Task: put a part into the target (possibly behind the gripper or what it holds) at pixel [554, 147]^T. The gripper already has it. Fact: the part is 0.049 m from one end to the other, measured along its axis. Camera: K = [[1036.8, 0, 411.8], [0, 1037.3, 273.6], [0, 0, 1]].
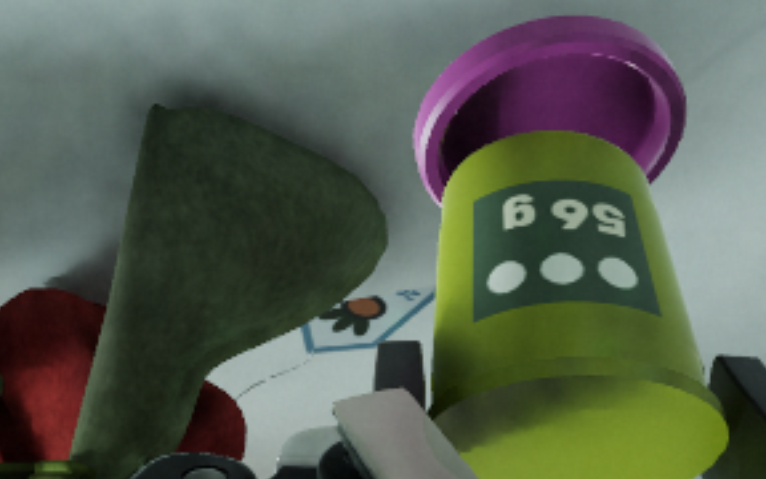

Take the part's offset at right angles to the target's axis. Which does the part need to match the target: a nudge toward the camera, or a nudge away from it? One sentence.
It needs a nudge toward the camera.

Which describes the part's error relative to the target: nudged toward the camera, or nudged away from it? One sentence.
It's nudged away from the camera.

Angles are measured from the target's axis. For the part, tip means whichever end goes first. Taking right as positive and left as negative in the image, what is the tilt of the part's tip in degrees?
10°

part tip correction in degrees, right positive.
-10

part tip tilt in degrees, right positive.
10

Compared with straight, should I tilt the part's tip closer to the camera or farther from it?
Farther from the camera.

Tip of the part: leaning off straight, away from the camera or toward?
Toward

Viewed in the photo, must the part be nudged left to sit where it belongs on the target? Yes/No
No
